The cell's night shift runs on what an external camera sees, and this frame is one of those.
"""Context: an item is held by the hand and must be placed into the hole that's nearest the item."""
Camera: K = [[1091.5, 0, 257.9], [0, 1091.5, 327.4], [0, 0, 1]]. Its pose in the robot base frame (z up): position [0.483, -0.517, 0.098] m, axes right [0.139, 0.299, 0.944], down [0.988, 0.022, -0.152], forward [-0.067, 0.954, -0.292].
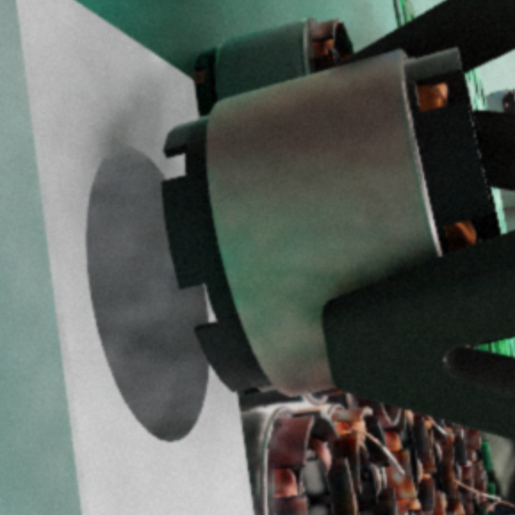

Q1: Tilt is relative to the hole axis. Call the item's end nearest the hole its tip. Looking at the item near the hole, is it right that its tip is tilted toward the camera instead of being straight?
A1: Yes
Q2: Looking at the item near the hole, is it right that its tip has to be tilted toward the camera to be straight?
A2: No
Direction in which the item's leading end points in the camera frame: [-0.95, 0.21, 0.24]
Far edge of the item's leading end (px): (247,256)
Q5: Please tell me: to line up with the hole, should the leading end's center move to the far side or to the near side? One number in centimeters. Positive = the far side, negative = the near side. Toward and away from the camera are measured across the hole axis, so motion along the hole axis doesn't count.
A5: 0.52
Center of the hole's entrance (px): (155,293)
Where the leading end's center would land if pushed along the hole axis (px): (138,274)
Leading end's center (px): (214,260)
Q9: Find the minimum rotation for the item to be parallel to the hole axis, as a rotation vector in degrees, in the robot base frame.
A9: [3, 4, 0]
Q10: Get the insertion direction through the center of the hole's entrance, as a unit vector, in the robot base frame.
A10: [0.00, 0.00, -1.00]
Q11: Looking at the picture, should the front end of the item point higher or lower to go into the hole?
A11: higher
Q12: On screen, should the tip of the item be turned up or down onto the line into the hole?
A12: up
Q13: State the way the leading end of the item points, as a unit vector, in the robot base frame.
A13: [0.06, -0.05, -1.00]
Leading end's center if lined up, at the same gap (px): (229,280)
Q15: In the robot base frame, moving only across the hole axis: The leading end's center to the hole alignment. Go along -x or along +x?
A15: +x
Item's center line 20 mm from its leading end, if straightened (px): (345,236)
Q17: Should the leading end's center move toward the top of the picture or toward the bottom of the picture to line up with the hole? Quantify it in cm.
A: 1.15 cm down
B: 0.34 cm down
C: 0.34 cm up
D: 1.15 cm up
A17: B
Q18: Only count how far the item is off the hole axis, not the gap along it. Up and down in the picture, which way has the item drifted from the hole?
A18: Up
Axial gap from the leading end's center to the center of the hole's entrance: 1.24 cm
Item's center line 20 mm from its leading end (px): (344,228)
